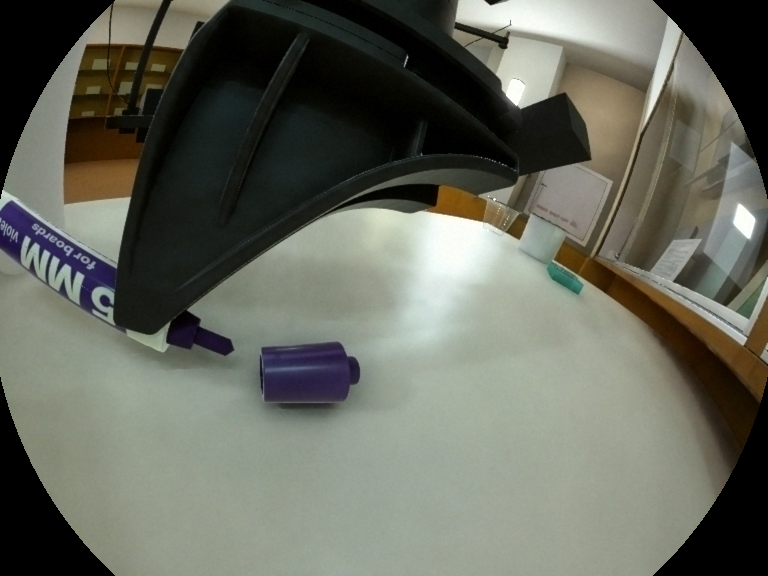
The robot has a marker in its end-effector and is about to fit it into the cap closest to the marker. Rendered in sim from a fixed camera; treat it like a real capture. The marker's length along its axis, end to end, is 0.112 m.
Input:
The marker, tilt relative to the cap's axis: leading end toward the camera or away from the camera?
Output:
away
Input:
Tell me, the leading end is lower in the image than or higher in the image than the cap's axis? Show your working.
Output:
Leading end at (234,350), cap at (261,374)
Gap along the axis ≈ 7.4 mm
Pushed straight in, it lands at (259,350)
Its miss has a component of 23.9 px up in the image
Scale that way ≈ 3.58 px/mm
Offset = 23.9 / 3.58 = 6.7 mm
Final answer: higher
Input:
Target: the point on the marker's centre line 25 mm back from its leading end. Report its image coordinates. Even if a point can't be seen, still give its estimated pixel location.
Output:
(154,315)
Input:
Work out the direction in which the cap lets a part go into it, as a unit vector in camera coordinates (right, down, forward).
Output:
[0.87, 0.06, 0.50]
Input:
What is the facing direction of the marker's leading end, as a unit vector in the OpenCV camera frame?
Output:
[0.79, 0.39, 0.48]
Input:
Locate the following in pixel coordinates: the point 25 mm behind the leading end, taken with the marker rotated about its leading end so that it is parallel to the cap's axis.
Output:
(151,345)
